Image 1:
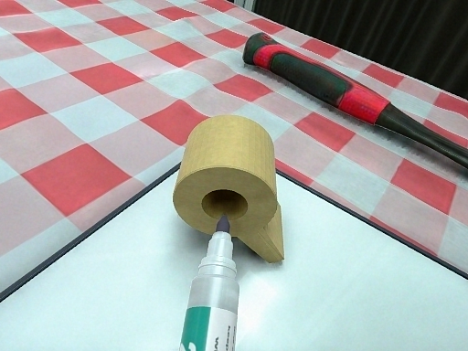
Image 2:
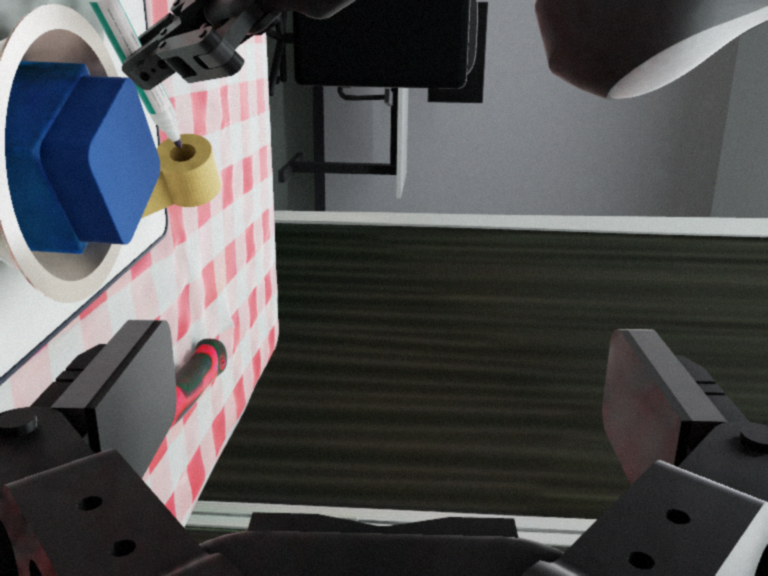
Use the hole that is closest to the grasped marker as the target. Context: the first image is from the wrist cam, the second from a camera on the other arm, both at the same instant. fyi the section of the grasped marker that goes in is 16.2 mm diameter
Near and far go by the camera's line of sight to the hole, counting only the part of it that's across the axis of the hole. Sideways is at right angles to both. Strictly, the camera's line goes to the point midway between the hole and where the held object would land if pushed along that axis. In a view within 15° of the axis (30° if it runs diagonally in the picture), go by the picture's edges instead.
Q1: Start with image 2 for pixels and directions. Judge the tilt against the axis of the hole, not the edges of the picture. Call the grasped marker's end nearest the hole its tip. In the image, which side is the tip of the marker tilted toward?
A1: Right
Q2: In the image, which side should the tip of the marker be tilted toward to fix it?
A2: Left
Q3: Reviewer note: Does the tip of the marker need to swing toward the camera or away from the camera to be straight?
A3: The tip needs to swing 5° away from the camera.
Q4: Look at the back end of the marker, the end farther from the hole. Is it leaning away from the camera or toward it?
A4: Away
